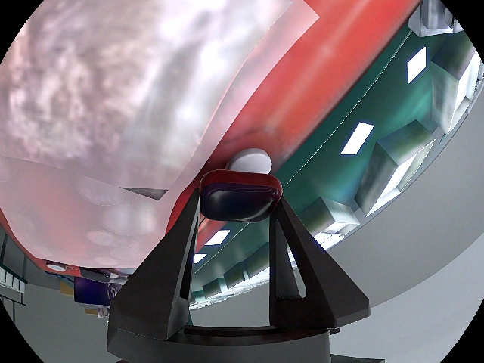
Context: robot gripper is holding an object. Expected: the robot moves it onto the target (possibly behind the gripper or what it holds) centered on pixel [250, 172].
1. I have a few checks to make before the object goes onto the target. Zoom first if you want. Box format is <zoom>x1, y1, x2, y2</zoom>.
<zoom>170, 110, 310, 250</zoom>
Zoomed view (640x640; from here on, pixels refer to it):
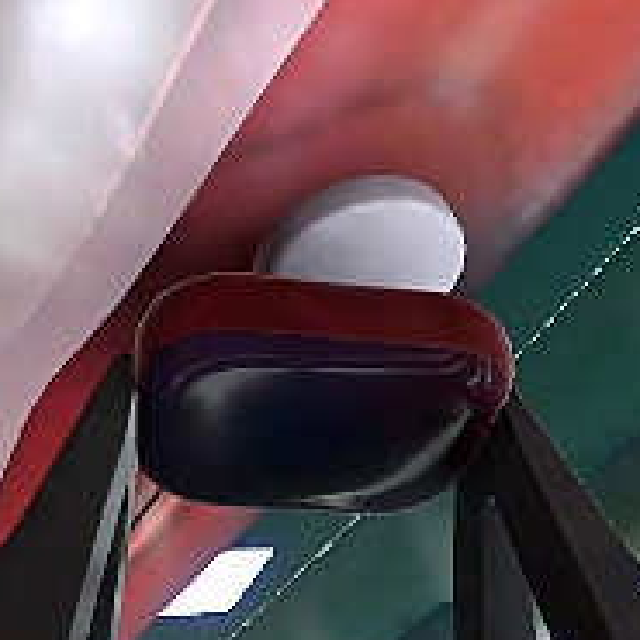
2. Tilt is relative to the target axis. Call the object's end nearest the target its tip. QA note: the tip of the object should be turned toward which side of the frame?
Left
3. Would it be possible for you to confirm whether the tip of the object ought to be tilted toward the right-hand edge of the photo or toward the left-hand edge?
It ought to be tilted toward the left-hand edge.
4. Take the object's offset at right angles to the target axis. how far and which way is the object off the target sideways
11 mm left
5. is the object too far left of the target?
yes
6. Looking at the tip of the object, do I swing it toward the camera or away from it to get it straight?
Toward
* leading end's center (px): (312, 368)
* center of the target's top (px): (367, 283)
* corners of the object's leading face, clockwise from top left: (159, 255), (506, 289), (425, 451), (153, 432)
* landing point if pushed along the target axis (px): (288, 303)
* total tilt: 15 deg
